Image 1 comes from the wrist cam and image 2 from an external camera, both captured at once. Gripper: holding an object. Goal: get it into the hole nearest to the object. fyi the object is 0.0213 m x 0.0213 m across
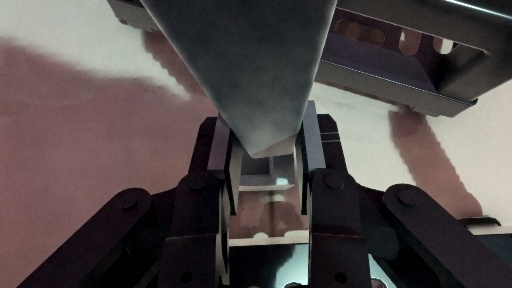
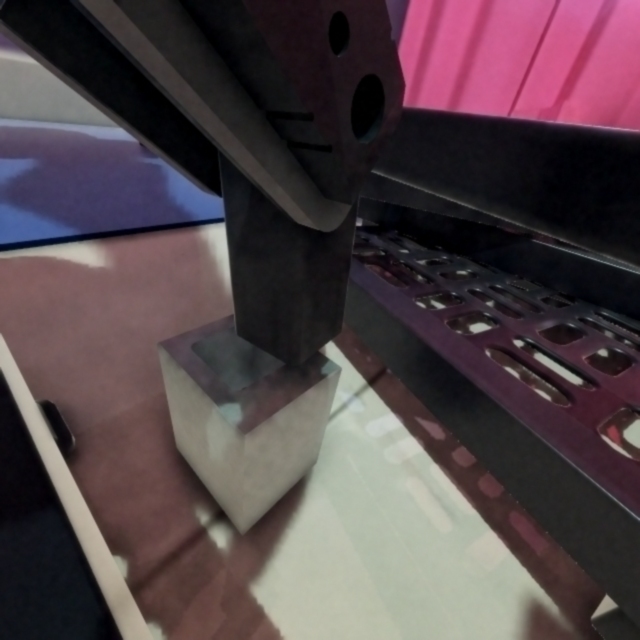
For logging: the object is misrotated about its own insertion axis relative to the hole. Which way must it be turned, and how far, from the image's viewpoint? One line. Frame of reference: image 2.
clockwise 5 degrees

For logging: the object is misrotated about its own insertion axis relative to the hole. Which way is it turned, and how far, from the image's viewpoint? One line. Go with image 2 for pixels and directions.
counterclockwise 5 degrees

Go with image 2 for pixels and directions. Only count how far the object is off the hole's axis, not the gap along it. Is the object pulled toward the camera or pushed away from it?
pulled

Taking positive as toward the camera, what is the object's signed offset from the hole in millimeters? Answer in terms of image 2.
+1.7 mm

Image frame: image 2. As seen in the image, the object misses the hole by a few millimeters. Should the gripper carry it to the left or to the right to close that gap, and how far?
To the left, 11.7 mm

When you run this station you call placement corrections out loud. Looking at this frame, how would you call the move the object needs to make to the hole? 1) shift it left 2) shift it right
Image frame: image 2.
1

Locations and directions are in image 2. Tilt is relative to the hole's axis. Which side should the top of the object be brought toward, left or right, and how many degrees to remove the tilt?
Right, 5°

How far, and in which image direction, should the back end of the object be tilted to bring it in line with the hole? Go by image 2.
5° to the right

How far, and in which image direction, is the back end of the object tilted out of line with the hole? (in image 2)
5° to the left

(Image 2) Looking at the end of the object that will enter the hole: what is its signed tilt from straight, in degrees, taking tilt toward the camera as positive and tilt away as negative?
3°
